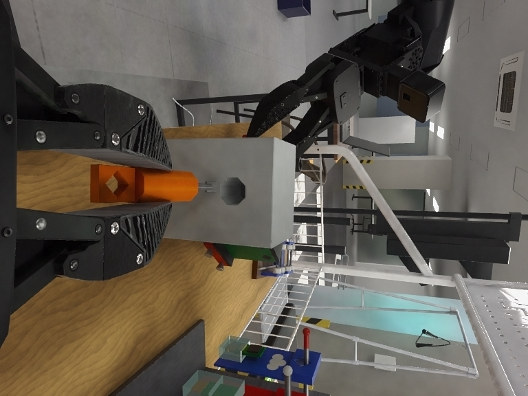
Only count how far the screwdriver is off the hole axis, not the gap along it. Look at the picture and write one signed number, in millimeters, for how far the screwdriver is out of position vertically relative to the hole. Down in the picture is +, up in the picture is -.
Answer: -4 mm
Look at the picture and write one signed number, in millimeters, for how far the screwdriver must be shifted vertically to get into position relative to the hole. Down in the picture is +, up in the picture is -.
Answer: +4 mm
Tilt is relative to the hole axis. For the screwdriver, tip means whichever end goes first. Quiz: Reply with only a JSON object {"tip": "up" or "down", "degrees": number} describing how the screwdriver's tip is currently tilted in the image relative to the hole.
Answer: {"tip": "down", "degrees": 2}
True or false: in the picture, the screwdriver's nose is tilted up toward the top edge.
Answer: False
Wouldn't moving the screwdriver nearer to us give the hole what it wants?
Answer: Yes
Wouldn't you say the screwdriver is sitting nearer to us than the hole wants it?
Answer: No
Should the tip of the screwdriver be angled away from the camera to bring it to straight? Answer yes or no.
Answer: yes
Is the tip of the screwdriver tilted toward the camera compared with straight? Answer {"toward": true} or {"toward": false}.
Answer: {"toward": true}
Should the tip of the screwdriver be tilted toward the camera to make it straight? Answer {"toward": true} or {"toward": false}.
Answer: {"toward": false}
